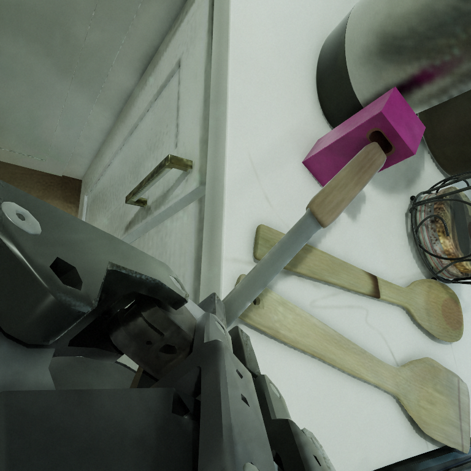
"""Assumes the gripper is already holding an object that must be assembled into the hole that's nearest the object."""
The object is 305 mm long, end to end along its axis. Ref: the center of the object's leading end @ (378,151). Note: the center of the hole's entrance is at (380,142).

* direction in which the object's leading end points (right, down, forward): [0.63, -0.55, 0.55]
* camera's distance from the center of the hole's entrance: 28.4 cm
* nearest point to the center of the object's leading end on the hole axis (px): (378,146)
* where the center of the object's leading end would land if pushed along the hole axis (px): (380,147)
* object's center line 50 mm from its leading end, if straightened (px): (358,190)
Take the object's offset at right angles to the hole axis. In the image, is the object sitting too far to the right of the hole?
Yes
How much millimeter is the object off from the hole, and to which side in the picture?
1.6 mm to the right
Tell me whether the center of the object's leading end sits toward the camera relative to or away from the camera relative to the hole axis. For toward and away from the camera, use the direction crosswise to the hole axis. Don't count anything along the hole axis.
away
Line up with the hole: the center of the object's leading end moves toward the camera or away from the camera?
toward
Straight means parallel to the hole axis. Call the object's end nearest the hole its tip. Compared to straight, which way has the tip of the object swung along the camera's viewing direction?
Away from the camera
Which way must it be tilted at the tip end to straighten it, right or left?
left
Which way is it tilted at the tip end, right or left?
right
